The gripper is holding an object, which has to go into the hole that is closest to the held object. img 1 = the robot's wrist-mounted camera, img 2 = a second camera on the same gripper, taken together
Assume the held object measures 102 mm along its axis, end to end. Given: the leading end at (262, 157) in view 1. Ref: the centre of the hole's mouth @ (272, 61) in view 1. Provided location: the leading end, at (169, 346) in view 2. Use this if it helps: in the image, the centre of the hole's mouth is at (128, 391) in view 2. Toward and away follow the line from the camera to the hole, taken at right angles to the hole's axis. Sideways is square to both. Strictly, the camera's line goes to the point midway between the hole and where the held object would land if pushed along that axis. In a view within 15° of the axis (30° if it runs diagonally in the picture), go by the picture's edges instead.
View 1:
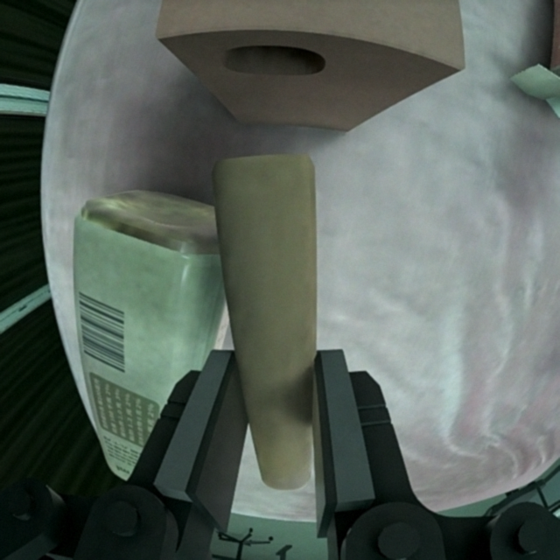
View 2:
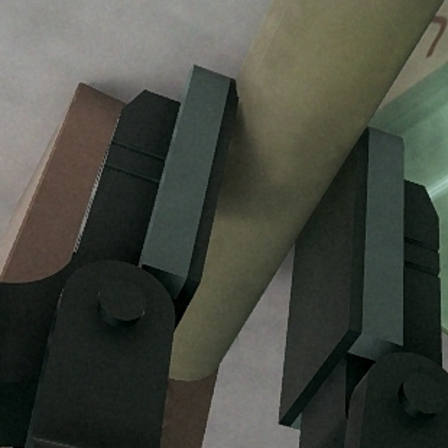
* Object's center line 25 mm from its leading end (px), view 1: (271, 289)
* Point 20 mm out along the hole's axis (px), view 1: (264, 166)
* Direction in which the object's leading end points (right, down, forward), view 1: [-0.05, -0.92, -0.38]
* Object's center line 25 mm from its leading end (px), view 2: (214, 262)
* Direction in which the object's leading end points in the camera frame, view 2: [-0.32, 0.60, 0.73]
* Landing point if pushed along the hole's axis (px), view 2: (130, 393)
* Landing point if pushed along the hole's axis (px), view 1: (269, 61)
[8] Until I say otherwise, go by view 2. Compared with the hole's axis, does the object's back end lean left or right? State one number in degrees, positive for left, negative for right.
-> +7
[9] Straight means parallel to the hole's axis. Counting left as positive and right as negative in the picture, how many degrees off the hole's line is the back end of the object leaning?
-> 7°
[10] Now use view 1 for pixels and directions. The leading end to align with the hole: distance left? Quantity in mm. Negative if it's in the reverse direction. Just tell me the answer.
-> -0.5
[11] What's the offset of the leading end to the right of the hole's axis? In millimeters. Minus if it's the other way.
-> -0.5
